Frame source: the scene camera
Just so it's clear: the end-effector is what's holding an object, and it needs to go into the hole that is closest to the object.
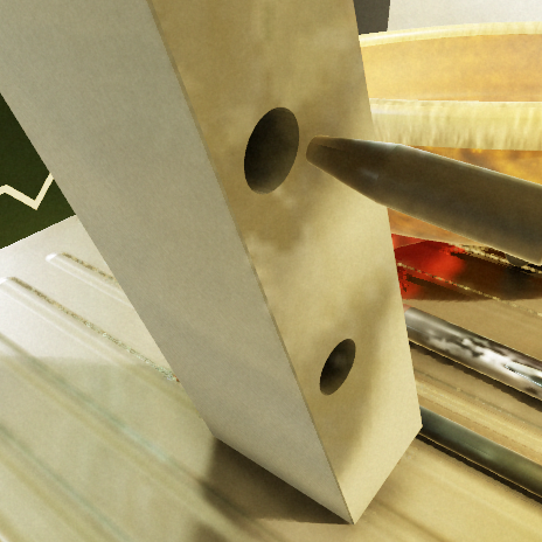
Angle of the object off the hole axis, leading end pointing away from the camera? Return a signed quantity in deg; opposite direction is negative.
-7

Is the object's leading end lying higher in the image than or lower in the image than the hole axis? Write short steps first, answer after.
Leading end at [311, 148], hole at [272, 151]
Gap along the axis ≈ 5.1 mm
Pushed straight in, it lands at [283, 140]
Its miss has a component of 13.2 px up in the image
Scale that way ≈ 6.92 px/mm
Offset = 13.2 / 6.92 = 1.9 mm
=> higher

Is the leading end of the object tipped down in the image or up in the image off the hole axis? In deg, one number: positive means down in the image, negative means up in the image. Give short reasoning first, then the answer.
Leading end at [311, 148]
30 mm back along its center line: [524, 219]
If it were straight, that would be at [524, 203]
The difference has a component of 16.4 px down in the image
At about 8.64 px/mm, that's 16.4 / 8.64 = 1.9 mm
Its rear end leans asin(1.9 / 30) = 4° that way, so its leading end points up in the image
=> -4
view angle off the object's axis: 65°
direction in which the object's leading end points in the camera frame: [-0.74, -0.41, 0.53]
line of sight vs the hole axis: 55°
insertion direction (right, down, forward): [-0.68, -0.35, 0.64]
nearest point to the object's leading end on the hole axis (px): [300, 159]
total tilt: 8°
